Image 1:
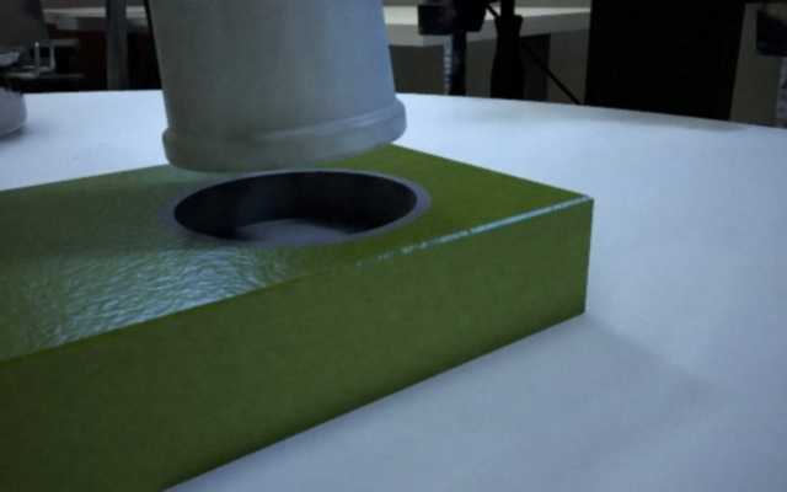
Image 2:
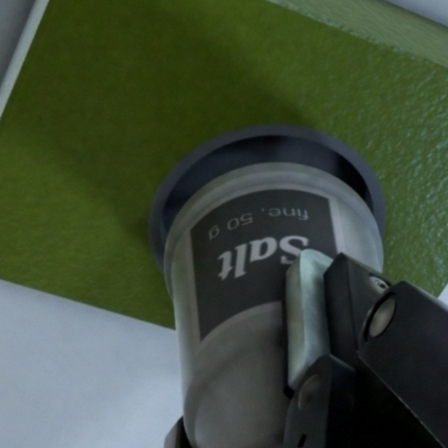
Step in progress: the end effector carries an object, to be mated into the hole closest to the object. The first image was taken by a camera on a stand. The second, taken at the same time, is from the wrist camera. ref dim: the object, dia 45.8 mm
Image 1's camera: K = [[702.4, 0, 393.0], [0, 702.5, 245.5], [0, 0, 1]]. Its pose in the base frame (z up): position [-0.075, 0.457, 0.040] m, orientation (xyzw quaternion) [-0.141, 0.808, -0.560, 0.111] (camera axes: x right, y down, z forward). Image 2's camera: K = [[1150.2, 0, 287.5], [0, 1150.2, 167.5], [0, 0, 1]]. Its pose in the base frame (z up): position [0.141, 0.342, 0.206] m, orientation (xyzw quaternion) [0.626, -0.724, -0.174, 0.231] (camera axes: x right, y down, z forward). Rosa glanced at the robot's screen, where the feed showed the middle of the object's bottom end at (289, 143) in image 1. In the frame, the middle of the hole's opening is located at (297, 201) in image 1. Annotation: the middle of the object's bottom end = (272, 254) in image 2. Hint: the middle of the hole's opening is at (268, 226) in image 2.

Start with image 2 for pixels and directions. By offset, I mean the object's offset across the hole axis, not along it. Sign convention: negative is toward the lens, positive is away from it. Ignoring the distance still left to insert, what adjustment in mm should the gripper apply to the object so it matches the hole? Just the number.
1.0
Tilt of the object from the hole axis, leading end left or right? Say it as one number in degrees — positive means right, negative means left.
+1
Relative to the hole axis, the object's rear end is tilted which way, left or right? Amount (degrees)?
1° left
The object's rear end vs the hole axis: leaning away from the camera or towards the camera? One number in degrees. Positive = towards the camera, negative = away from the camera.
+4
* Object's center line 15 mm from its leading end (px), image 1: (277, 64)
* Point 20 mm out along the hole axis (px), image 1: (290, 99)
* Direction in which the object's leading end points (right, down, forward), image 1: [0.10, 0.93, 0.34]
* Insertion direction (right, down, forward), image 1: [0.02, 0.94, 0.35]
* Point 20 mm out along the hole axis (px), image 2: (278, 283)
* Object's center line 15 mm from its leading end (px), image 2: (278, 295)
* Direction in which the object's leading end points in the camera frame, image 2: [-0.09, -0.48, 0.87]
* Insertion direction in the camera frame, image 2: [-0.12, -0.54, 0.83]
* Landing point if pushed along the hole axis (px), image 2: (267, 223)
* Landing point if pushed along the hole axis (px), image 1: (293, 200)
